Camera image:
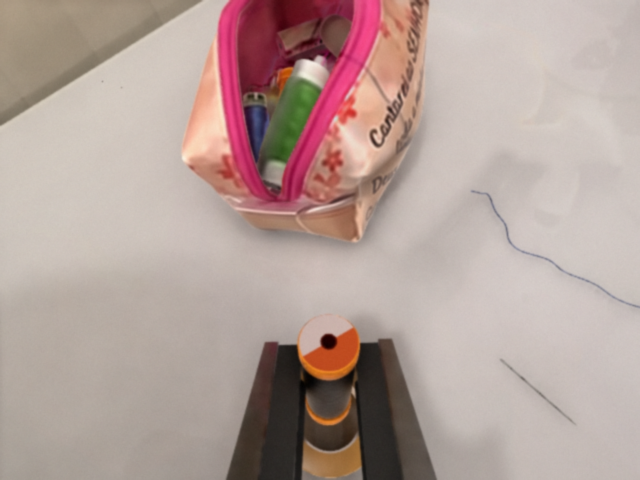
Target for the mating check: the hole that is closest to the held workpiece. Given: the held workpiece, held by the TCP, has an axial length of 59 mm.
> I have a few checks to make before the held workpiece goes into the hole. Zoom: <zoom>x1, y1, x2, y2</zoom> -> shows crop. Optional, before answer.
<zoom>230, 270, 410, 450</zoom>
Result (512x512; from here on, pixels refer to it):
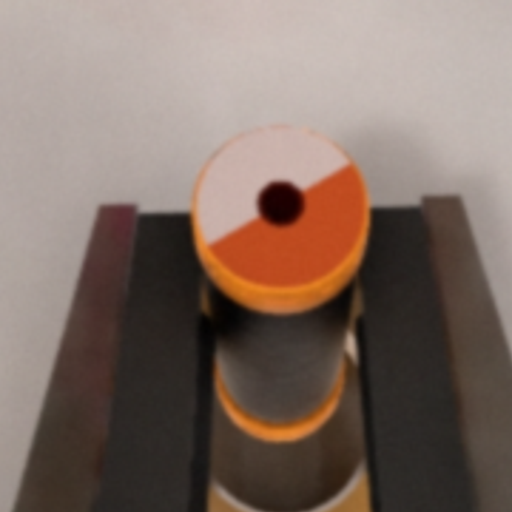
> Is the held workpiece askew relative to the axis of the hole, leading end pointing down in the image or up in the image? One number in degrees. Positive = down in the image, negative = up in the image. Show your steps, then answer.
Leading end at [279, 374]
50 mm back along its center line: [280, 236]
If it were straight, that would be at [278, 345]
The difference has a component of 110.7 px up in the image
At about 10.27 px/mm, that's 110.7 / 10.27 = 10.8 mm
Its tail end leans asin(10.8 / 50) = 12° that way, so its leading end points down in the image
=> 12
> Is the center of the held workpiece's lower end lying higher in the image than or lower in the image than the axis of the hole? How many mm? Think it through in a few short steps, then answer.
Leading end at [279, 374], hole at [280, 406]
Gap along the axis ≈ 3.1 mm
Pushed straight in, it lands at [279, 375]
Its miss has a component of 31.1 px up in the image
Scale that way ≈ 7.7 px/mm
Offset = 31.1 / 7.7 = 4.0 mm
=> Higher, 4.0 mm
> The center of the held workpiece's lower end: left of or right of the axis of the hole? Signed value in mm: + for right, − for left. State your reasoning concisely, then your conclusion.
Leading end at [279, 374], hole at [280, 406]
Gap along the axis ≈ 3.1 mm
Pushed straight in, it lands at [279, 375]
Its miss has a component of 0.6 px left
Scale that way ≈ 7.12 px/mm
Offset = 0.6 / 7.12 = 0.1 mm
=> -0.1
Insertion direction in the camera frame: [0.02, 0.42, 0.91]
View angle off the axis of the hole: 2°
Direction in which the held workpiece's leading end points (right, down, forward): [0.01, 0.60, 0.80]
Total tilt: 12°
